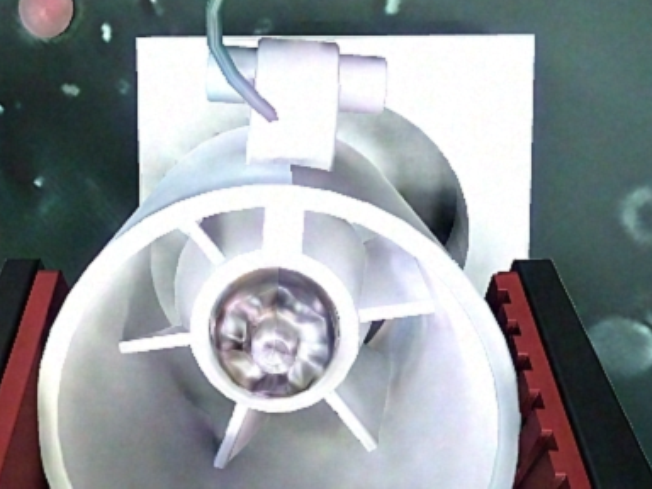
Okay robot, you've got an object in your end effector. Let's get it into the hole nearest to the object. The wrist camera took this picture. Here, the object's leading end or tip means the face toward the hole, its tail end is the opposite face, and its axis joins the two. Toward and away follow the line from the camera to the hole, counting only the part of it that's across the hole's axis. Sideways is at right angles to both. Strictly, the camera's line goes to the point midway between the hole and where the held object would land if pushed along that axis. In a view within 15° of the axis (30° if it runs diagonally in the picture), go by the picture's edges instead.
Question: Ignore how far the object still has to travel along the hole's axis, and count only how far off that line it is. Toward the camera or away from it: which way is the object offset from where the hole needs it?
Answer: Away
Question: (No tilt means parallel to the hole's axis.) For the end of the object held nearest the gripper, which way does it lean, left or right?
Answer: right
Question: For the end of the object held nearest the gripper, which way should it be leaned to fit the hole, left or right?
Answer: left
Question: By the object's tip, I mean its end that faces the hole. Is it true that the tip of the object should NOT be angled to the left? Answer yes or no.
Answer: yes
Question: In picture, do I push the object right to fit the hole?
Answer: Yes
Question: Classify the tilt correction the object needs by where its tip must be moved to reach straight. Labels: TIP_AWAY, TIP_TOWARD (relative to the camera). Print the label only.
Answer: TIP_TOWARD
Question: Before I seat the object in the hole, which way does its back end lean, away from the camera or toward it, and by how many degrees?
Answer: Toward the camera, by 4.2 degrees.
